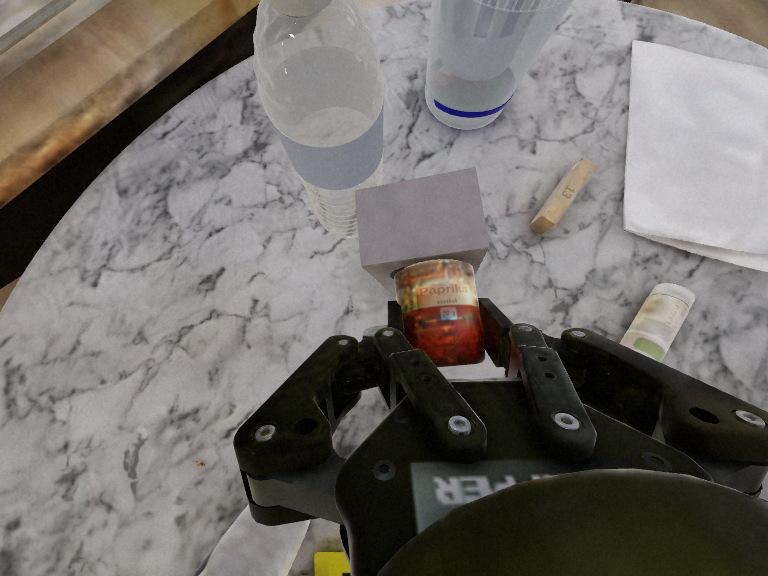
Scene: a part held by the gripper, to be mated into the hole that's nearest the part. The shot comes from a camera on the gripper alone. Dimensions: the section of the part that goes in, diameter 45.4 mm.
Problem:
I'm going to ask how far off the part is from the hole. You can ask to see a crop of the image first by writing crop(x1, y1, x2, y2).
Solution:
crop(350, 230, 550, 430)
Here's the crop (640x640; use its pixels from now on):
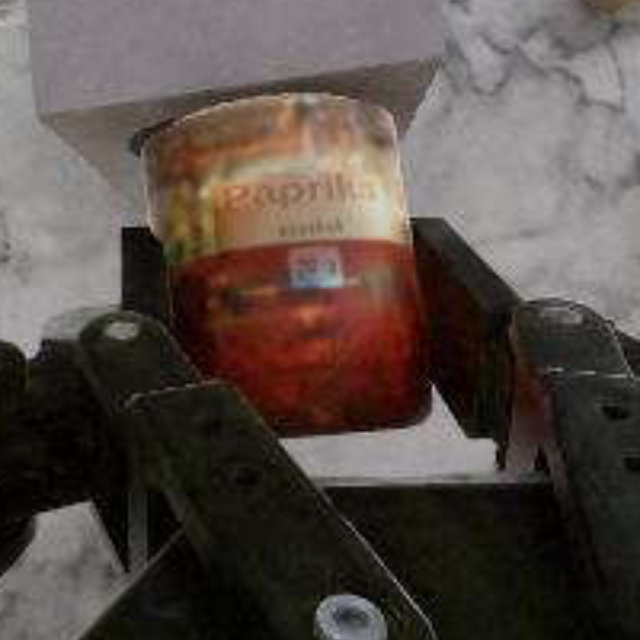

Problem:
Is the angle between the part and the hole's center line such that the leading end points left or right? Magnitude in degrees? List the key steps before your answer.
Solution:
Leading end at (263, 126)
50 mm back along its center line: (300, 407)
If it were straight, that would be at (301, 407)
The difference has a component of 1.1 px left
At about 5.99 px/mm, that's 1.1 / 5.99 = 0.2 mm
Its rear end leans asin(0.2 / 50) = 0° that way
Answer: 0°

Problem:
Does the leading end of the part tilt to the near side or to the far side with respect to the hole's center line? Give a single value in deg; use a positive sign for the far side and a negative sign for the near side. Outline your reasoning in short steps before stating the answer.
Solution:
If it were straight, the part would be seen about 77° from end-on
It's seen about 72° from end-on
Its rear end leans 77 - 72 = 5° to the near side, so its leading end points to the far side
Answer: +5

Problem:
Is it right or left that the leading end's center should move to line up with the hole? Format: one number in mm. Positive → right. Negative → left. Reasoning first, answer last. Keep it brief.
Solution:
Leading end at (263, 126), hole at (244, 134)
Gap along the axis ≈ 1.9 mm
Pushed straight in, it lands at (262, 115)
Its miss has a component of 19.8 px right
Scale that way ≈ 5.37 px/mm
Offset = 19.8 / 5.37 = 3.7 mm
Answer: -3.7

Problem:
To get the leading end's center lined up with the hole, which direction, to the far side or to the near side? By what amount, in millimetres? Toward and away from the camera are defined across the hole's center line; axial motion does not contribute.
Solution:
Unclear from this view: somewhere between 6.0 mm to the far side and 18.0 mm to the far side. I'd look again from closer, or from another side.
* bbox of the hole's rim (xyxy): [127, 99, 365, 162]
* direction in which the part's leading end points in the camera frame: [-0.08, -0.96, 0.26]
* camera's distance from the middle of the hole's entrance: 18.7 cm
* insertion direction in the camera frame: [-0.10, -0.98, 0.19]
